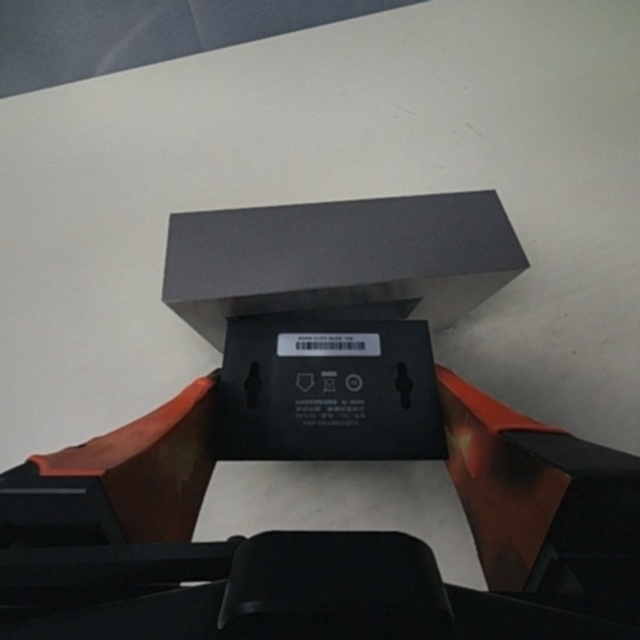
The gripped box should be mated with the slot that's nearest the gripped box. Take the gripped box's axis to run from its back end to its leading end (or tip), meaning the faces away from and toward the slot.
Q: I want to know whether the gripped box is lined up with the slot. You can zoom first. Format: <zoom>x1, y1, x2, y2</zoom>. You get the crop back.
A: <zoom>120, 190, 500, 570</zoom>
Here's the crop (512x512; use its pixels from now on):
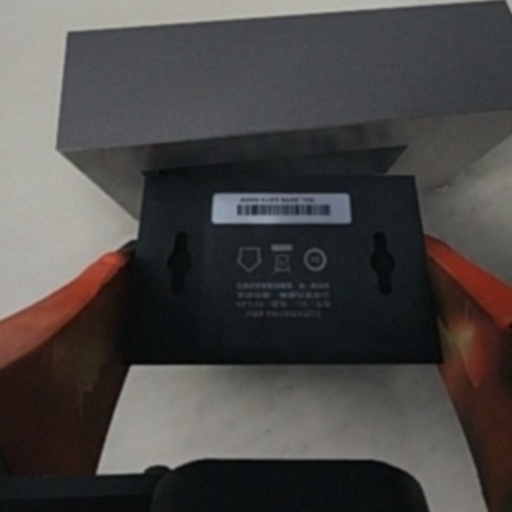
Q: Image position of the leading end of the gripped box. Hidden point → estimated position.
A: [279, 188]
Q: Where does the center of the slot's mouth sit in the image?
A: [276, 172]
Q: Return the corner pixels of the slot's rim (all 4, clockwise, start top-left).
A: [140, 171], [409, 144], [386, 173], [159, 196]
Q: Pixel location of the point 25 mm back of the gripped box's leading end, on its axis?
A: [280, 264]
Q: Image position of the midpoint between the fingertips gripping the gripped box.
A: [280, 258]
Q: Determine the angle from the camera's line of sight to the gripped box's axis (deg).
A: 69.9
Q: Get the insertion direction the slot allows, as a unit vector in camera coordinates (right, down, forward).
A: [-0.12, -0.92, 0.37]
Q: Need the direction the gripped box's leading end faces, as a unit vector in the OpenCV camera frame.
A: [0.00, -0.93, 0.38]
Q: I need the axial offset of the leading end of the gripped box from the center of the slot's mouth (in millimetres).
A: 5.0
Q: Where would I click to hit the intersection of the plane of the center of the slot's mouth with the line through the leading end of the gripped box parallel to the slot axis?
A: [277, 174]
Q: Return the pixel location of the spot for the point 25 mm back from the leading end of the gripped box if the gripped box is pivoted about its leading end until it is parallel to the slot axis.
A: [289, 263]
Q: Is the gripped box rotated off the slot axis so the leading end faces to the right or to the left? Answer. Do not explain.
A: right
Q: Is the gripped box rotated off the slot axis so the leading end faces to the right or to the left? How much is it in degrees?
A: 6.7° right
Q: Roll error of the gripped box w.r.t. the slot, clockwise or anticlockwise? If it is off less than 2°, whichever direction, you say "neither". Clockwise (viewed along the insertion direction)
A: neither
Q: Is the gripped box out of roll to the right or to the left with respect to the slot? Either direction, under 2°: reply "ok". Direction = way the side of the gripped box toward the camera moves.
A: ok
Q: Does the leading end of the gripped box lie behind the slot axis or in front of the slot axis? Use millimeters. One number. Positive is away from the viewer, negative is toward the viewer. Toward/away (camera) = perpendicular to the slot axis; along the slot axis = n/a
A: +1.7
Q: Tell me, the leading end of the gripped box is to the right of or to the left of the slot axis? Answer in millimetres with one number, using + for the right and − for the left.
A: +0.2
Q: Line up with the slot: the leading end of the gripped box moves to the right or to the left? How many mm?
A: 0.2 mm left
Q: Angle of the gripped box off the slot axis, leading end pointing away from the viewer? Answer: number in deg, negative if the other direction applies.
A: +0.6
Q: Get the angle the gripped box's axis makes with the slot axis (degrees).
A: 6.7
